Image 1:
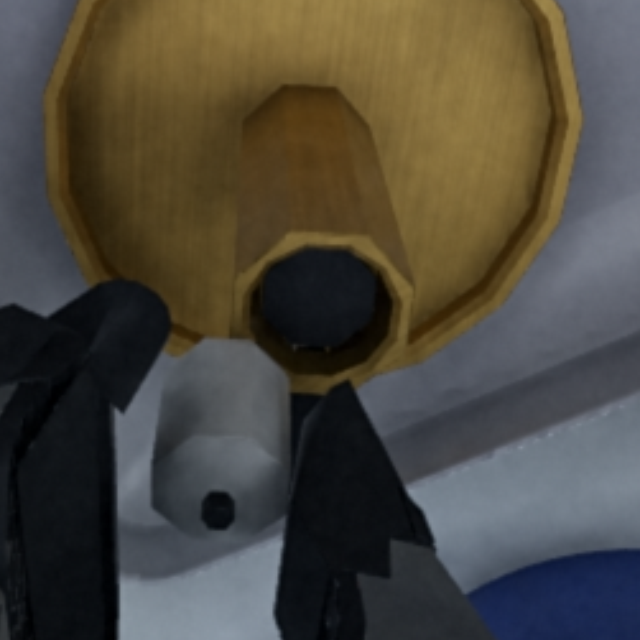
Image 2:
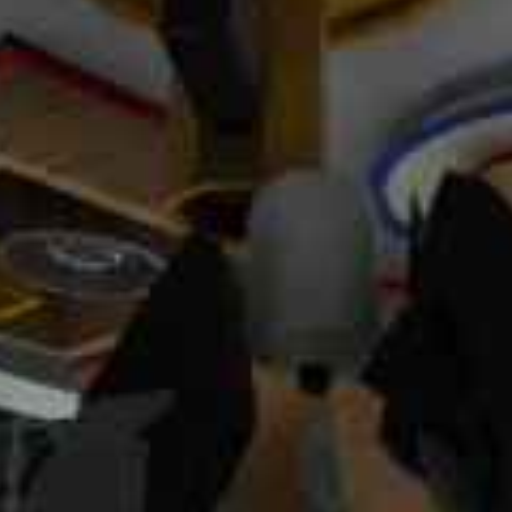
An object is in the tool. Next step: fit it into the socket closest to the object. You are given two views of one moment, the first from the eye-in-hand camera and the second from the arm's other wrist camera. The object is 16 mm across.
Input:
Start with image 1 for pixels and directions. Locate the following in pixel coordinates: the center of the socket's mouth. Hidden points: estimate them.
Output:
[320, 317]

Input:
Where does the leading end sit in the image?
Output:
[226, 383]

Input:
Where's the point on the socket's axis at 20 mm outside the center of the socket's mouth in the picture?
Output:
[328, 397]

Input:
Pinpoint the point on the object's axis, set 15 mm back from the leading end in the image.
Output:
[221, 453]

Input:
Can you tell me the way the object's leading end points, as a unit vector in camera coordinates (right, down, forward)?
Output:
[0.08, -0.60, 0.79]

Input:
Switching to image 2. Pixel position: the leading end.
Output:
[315, 197]

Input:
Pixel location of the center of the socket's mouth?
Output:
[244, 219]

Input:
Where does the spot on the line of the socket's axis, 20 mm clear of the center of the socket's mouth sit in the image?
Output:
[239, 352]

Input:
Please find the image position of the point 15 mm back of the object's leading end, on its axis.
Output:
[314, 300]

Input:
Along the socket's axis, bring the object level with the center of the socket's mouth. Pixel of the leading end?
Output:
[315, 186]

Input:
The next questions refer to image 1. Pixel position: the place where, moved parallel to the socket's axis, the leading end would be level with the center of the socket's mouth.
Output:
[226, 376]

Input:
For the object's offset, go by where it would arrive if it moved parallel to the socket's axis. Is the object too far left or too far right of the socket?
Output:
left

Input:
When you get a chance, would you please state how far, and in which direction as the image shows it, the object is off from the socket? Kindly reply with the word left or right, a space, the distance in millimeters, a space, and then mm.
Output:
left 12.3 mm

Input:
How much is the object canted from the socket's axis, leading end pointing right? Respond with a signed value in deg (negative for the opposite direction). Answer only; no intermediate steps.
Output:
1

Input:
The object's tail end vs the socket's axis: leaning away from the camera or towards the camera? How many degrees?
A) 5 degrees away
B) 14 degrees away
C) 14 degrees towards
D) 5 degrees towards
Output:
A

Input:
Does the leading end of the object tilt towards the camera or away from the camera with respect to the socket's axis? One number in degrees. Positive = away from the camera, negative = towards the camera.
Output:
-5

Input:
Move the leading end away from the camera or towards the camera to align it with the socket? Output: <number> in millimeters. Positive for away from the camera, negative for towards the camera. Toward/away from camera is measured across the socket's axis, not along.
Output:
-8.5

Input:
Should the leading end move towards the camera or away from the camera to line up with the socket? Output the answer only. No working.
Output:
towards

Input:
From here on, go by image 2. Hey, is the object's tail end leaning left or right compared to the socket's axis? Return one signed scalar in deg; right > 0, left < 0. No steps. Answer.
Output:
-1
